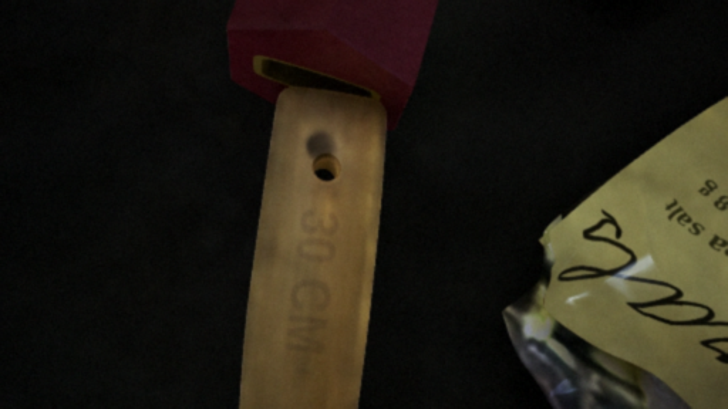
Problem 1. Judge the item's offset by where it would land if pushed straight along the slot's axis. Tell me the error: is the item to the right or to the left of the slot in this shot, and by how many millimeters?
To the right, 4.6 millimeters

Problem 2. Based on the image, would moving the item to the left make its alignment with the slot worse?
No

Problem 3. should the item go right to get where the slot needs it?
no

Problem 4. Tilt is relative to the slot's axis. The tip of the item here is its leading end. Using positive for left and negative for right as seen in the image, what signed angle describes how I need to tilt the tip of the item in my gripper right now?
-9.7°

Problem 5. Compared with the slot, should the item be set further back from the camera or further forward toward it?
Further forward

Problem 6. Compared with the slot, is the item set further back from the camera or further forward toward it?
Further back
